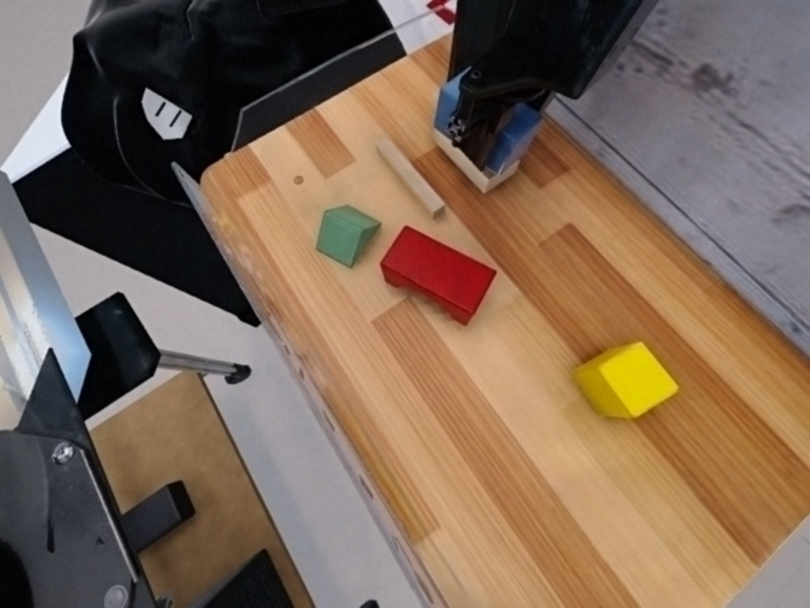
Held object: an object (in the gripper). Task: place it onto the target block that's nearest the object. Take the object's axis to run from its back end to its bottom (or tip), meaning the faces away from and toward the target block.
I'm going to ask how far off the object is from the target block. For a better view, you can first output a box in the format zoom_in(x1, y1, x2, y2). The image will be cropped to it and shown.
zoom_in(430, 90, 570, 230)
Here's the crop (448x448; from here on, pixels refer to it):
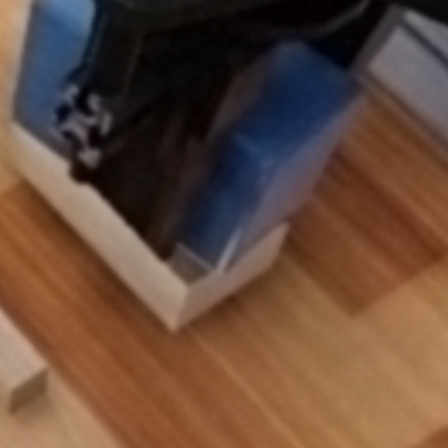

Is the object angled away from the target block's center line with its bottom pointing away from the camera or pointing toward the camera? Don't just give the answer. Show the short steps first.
If it were straight, the object would be seen about 44° from end-on
It's seen about 49° from end-on
Its back end leans 49 - 44 = 5° away from the camera, so its bottom points toward the camera
Answer: toward

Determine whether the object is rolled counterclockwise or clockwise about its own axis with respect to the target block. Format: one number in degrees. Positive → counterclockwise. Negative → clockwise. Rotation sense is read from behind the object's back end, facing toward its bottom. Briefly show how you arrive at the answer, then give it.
Across its bottom, its midline runs from (51, 85) to (264, 241)
Matched to the target block, that would run from (66, 75) to (249, 251)
So it's rolled about 9° counterclockwise
Answer: +9

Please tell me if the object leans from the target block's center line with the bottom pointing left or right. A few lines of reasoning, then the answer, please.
Bottom at (154, 160)
10 mm back along its center line: (166, 120)
If it were straight, that would be at (163, 123)
The difference has a component of 2.2 px right
At about 4.97 px/mm, that's 2.2 / 4.97 = 0.4 mm
Its back end leans asin(0.4 / 10) = 2° that way, so its bottom points left
Answer: left

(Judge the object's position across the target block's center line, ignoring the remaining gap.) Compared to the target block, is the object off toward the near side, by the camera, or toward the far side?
Toward the near side, 2.5 mm.

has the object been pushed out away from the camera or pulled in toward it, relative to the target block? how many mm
pulled in toward the camera, 2.5 mm
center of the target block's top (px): (148, 162)
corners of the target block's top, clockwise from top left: (9, 107), (111, 44), (293, 219), (188, 290)
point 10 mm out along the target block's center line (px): (156, 125)
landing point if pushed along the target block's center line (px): (152, 172)
